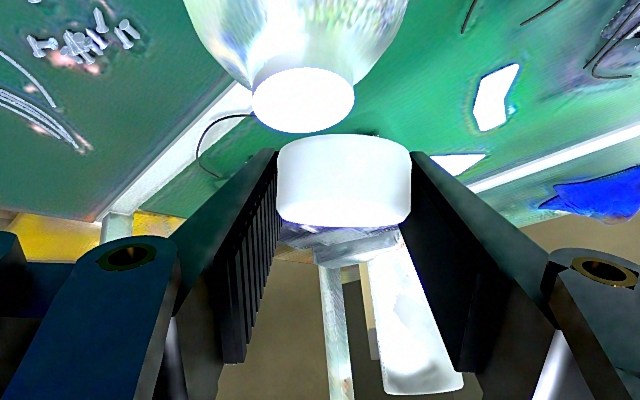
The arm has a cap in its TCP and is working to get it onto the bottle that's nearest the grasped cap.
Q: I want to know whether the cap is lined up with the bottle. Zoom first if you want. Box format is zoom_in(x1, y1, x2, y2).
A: zoom_in(200, 0, 490, 290)
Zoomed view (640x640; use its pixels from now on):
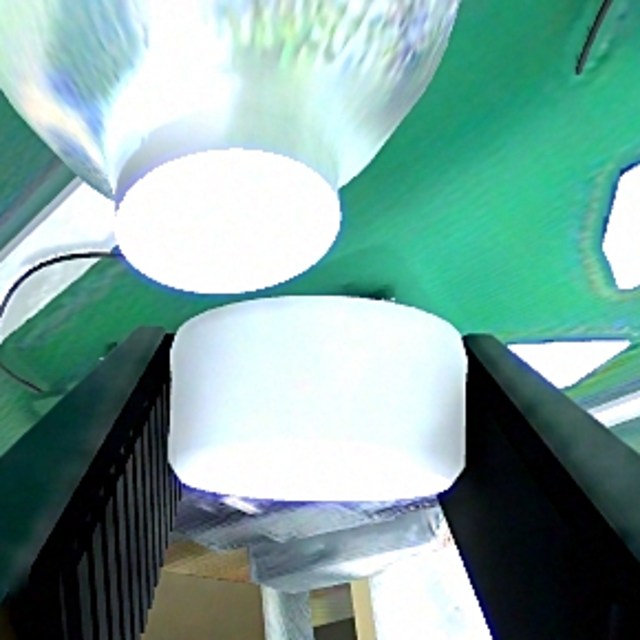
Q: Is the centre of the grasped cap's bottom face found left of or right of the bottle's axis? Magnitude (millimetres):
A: Right, 10 mm
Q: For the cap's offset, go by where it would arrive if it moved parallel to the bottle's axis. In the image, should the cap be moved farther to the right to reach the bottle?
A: No
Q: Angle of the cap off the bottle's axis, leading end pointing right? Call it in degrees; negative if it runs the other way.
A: +7.6
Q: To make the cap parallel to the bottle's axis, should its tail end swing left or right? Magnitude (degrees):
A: Right, 7.6°
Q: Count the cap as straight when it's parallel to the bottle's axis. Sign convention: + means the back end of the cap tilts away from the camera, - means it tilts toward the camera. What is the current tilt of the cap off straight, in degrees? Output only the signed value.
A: +11.1
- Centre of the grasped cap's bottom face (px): (316, 348)
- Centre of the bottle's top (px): (228, 230)
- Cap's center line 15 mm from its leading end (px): (314, 467)
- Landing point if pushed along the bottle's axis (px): (300, 221)
